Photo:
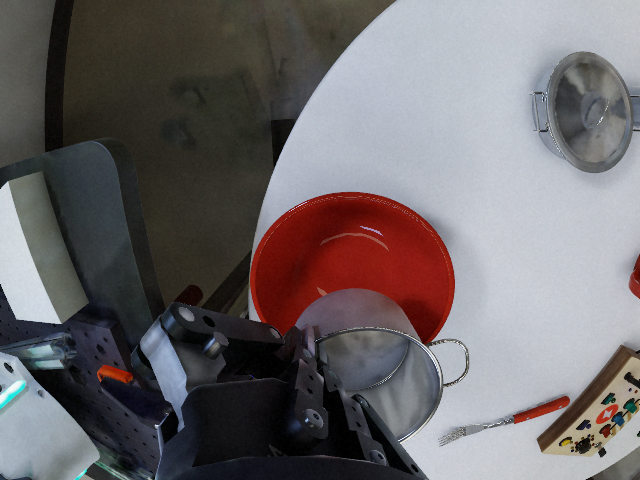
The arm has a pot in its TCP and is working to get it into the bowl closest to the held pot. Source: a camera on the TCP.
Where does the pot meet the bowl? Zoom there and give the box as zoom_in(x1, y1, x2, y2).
zoom_in(210, 160, 530, 480)
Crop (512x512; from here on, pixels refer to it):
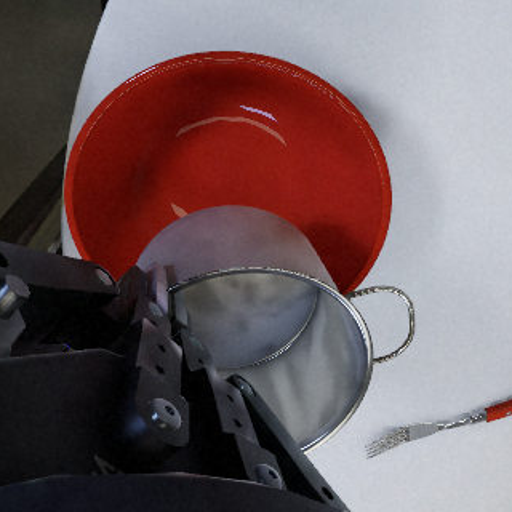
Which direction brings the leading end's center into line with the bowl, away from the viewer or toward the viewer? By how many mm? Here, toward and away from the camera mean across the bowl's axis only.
26.1 mm toward
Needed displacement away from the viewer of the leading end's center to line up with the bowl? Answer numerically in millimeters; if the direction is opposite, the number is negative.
-26.1
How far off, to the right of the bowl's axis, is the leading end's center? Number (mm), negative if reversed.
4.6
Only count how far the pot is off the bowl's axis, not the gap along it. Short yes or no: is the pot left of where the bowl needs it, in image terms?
No
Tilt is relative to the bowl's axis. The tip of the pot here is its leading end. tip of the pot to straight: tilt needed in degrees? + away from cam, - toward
-10°
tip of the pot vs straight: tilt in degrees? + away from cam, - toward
+10°
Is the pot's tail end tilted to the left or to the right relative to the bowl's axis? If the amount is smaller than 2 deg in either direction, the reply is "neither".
Right
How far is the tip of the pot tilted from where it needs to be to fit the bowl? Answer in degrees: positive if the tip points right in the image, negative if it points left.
-7°
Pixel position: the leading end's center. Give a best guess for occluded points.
[227, 294]
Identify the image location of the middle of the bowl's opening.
[225, 219]
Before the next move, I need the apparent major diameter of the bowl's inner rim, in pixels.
310
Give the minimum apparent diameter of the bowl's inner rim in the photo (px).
273
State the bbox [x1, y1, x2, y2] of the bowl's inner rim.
[72, 62, 382, 335]
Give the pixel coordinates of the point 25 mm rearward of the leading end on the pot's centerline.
[232, 322]
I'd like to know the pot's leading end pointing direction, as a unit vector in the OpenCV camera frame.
[0.01, -0.18, 0.98]
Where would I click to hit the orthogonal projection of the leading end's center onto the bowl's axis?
[222, 247]
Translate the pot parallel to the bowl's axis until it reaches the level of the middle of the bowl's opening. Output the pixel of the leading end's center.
[230, 264]
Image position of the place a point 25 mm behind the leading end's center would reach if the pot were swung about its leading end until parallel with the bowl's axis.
[224, 330]
